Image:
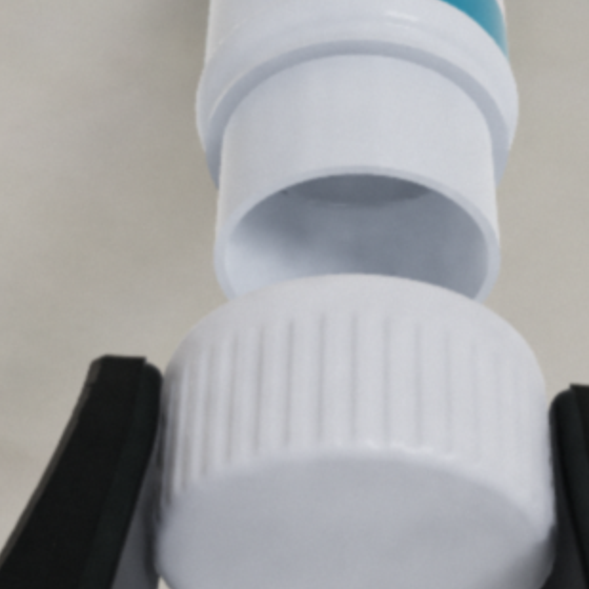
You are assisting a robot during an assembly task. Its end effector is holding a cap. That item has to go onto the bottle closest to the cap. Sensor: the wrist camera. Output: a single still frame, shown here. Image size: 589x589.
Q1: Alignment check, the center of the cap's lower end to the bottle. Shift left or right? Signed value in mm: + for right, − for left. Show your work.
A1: Leading end at (352, 394), bottle at (356, 265)
Gap along the axis ≈ 22.5 mm
Pushed straight on, it lands at (352, 216)
Its miss has a component of 4.2 px left
Scale that way ≈ 9.46 px/mm
Offset = 4.2 / 9.46 = 0.4 mm
Answer: 0.4

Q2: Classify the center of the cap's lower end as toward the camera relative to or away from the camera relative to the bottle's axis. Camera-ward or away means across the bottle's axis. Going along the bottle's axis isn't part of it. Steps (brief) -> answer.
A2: Leading end at (352, 394), bottle at (356, 265)
Gap along the axis ≈ 22.5 mm
Pushed straight on, it lands at (352, 216)
Its miss has a component of 48.1 px toward the camera
Scale that way ≈ 6.22 px/mm
Offset = 48.1 / 6.22 = 7.7 mm
Answer: Toward

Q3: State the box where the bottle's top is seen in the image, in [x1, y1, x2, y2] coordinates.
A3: [214, 166, 500, 350]

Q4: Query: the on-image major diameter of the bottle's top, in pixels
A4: 286 px

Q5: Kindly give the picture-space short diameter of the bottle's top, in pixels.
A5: 184 px

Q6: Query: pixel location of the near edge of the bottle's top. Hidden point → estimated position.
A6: (356, 164)

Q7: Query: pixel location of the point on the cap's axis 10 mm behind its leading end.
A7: (352, 484)

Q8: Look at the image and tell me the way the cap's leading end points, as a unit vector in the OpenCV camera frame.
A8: [0.03, -0.76, 0.65]

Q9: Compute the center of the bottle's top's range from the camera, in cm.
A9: 16.3 cm
